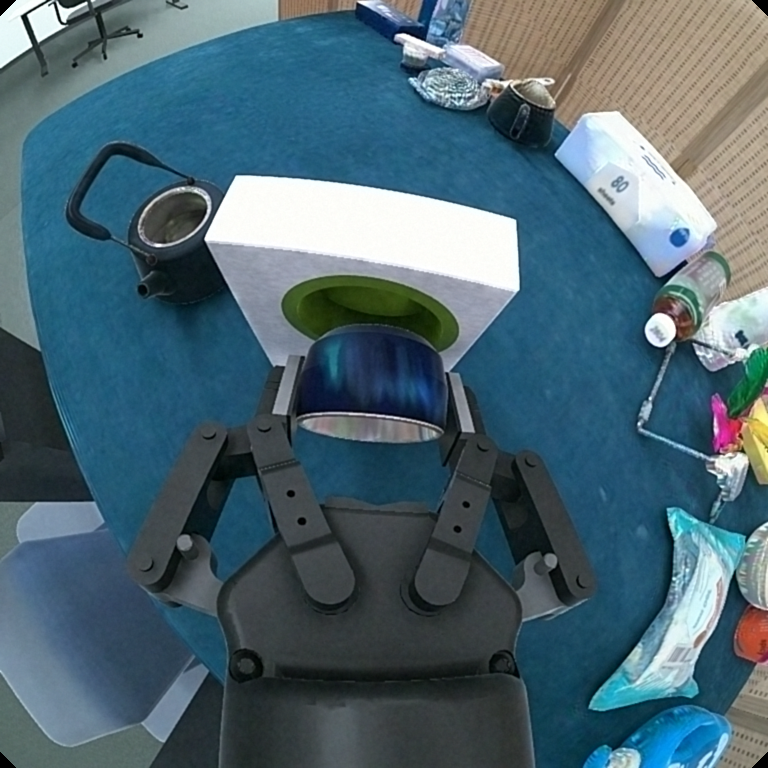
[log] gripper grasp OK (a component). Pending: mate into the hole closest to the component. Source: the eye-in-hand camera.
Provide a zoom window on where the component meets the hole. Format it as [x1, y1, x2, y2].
[250, 220, 520, 490]
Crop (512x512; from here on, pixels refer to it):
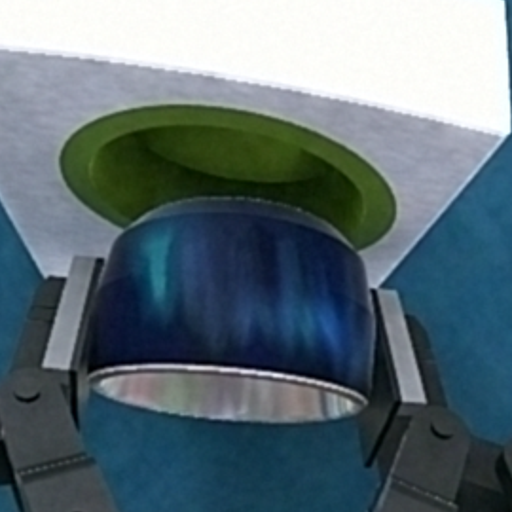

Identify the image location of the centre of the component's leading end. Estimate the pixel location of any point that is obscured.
x=239, y=242

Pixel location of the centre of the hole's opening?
x=225, y=199

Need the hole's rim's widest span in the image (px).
279

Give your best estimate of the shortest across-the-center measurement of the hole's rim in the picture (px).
121

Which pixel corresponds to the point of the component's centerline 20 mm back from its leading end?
x=232, y=326

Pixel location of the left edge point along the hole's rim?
x=89, y=178

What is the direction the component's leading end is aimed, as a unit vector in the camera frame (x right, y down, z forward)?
[0.08, -0.95, 0.29]

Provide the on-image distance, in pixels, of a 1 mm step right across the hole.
4.3

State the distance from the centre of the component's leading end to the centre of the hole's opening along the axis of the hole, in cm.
0.88

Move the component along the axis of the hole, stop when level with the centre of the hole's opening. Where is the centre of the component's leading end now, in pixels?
x=245, y=208

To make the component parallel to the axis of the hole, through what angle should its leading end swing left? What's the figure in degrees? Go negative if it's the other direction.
-4

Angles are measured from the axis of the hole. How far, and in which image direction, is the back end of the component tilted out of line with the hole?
4° to the right

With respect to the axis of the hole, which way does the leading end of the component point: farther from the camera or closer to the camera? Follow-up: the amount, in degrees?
1° farther

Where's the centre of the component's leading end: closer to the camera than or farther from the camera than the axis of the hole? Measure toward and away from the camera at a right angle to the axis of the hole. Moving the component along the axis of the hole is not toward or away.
farther

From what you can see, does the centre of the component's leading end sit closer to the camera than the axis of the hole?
no

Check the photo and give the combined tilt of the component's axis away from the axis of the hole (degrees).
4
